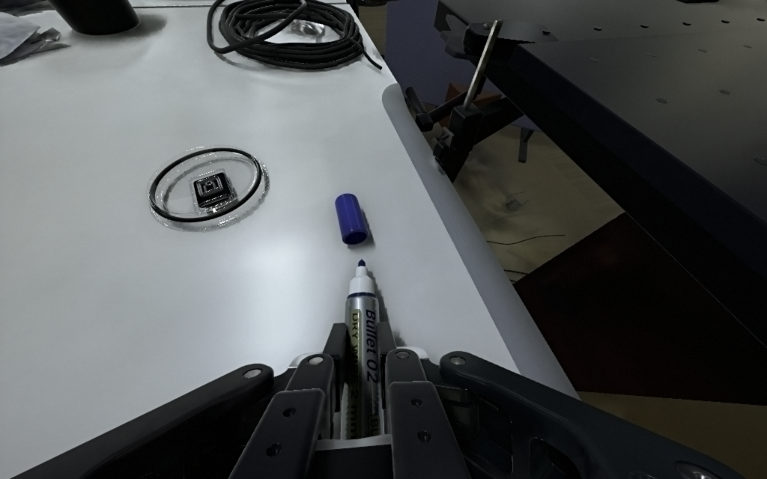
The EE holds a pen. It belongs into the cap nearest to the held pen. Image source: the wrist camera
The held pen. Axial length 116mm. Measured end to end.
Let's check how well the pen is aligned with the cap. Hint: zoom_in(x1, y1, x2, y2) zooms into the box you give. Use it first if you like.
zoom_in(300, 190, 420, 310)
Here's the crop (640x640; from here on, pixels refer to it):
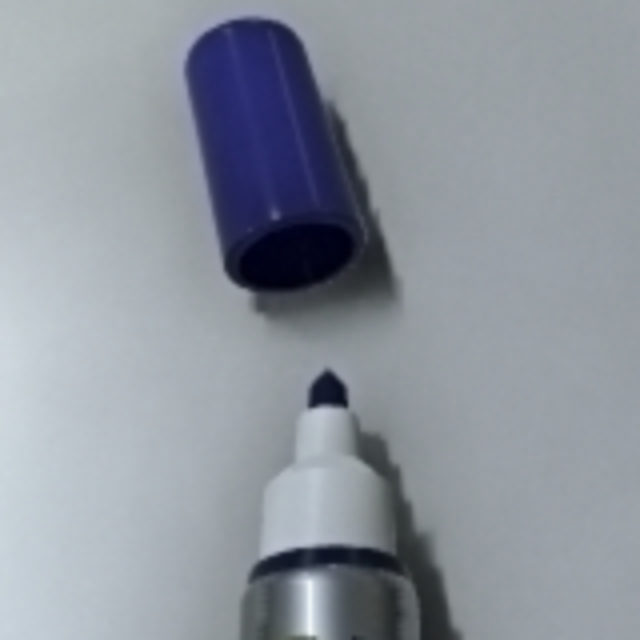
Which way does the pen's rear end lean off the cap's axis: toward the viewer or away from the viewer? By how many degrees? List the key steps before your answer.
If it were straight, the pen would be seen about 64° from end-on
It's seen about 63° from end-on
Its rear end leans 64 - 63 = 1° toward the viewer, so its leading end points away from the viewer
So: toward, 1 deg
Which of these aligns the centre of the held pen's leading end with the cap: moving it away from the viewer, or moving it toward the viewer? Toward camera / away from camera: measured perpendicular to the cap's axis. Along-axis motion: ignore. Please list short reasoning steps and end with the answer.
Leading end at (327, 365), cap at (297, 256)
Gap along the axis ≈ 18.2 mm
Pushed straight in, it lands at (294, 241)
Its miss has a component of 15.8 px toward the viewer
Scale that way ≈ 4.09 px/mm
Offset = 15.8 / 4.09 = 3.9 mm
So: away
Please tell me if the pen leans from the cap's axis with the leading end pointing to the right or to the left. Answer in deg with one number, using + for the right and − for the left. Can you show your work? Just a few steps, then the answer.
Leading end at (327, 365)
20 mm back along its center line: (328, 526)
If it were straight, that would be at (369, 521)
The difference has a component of 40.6 px to the left
At about 9.05 px/mm, that's 40.6 / 9.05 = 4.5 mm
Its rear end leans asin(4.5 / 20) = 13° that way, so its leading end points to the right
So: 13
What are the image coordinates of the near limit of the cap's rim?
(288, 225)
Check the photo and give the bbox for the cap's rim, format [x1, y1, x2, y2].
[238, 222, 354, 289]
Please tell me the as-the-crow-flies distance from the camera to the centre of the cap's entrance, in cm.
15.8 cm
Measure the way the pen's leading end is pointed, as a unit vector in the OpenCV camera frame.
[-0.06, -0.85, 0.53]
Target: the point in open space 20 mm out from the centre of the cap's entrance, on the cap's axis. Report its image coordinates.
(333, 392)
